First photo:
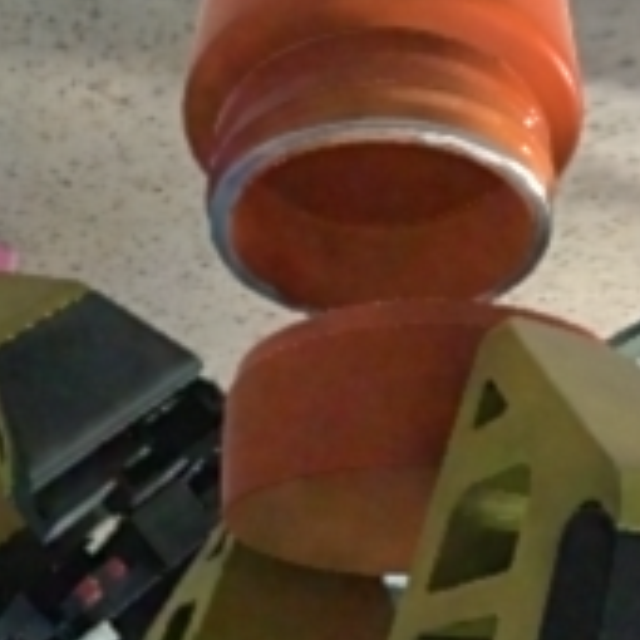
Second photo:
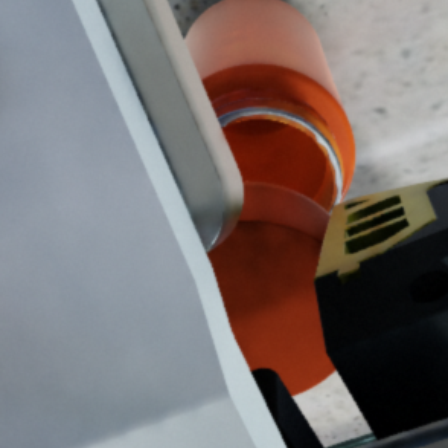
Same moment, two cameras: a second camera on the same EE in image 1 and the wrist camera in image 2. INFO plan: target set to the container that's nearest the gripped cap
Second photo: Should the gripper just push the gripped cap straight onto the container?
Not yet. Swing the gripped cap's rear end 2.0° right, pivoting on its leading end. Shift the gripped cap 3.2 mm right and 16.1 mm closer to the camera. Then slide it straight on.
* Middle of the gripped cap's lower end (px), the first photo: (431, 393)
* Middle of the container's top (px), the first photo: (380, 241)
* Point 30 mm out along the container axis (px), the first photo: (378, 478)
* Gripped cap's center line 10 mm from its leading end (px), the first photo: (431, 468)
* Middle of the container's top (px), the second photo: (259, 189)
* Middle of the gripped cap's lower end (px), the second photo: (249, 274)
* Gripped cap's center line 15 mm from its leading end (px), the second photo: (247, 311)
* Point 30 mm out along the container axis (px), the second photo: (262, 251)
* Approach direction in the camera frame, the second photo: [-0.03, -0.50, 0.87]
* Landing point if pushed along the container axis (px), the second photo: (248, 247)
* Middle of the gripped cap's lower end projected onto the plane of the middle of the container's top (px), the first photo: (429, 306)

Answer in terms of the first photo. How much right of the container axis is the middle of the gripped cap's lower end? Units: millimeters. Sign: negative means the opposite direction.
6.1

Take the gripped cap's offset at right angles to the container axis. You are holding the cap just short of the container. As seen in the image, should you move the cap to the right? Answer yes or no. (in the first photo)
No
